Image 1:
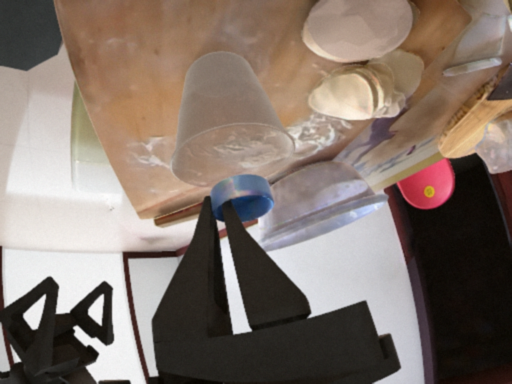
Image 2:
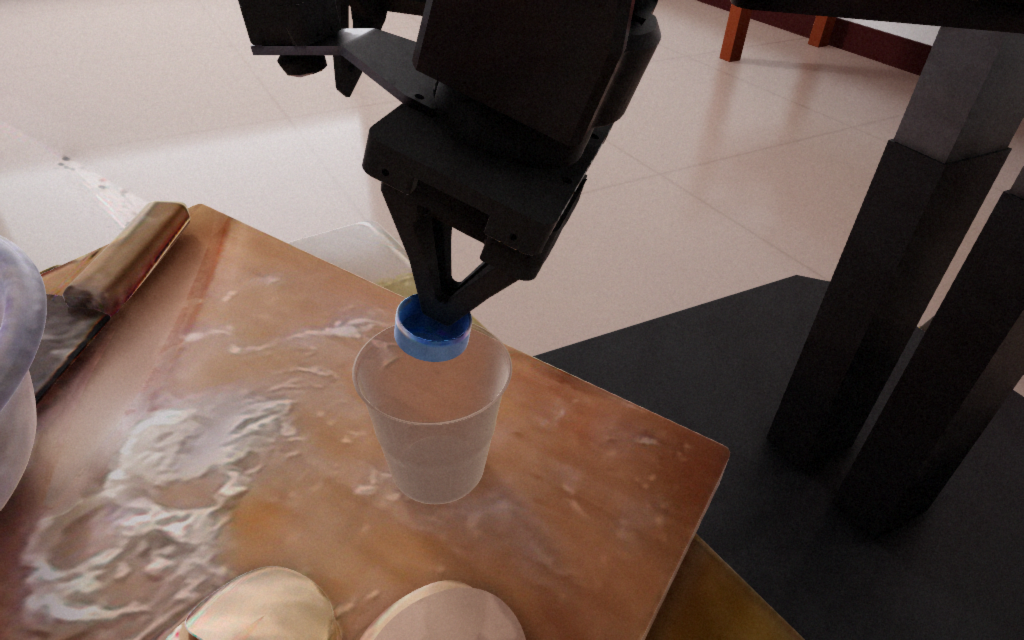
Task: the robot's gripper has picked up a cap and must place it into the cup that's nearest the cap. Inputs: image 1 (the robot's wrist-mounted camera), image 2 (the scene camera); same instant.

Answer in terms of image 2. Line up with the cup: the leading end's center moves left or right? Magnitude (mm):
0.1 mm right
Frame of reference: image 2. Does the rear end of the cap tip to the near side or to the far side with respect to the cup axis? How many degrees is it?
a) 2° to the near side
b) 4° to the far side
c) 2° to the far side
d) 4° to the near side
d
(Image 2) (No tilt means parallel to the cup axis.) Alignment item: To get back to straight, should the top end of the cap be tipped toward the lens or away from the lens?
The top end should be tipped 4° away from the lens.
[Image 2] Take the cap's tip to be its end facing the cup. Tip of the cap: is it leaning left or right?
Left.
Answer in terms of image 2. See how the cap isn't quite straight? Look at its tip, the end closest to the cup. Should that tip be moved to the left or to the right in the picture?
Right
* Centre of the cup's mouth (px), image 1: (233,162)
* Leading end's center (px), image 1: (239,190)
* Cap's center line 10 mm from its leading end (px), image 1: (242,206)
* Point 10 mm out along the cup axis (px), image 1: (236,177)
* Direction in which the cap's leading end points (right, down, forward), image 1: [-0.20, -0.86, 0.47]
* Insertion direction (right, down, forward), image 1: [-0.20, -0.92, 0.33]
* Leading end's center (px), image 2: (431,336)
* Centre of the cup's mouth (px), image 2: (433,365)
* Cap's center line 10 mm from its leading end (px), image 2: (434,320)
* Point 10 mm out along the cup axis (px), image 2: (432,349)
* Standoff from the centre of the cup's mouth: 17.9 mm
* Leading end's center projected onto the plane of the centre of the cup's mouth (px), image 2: (433,366)
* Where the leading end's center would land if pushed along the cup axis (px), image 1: (234,162)
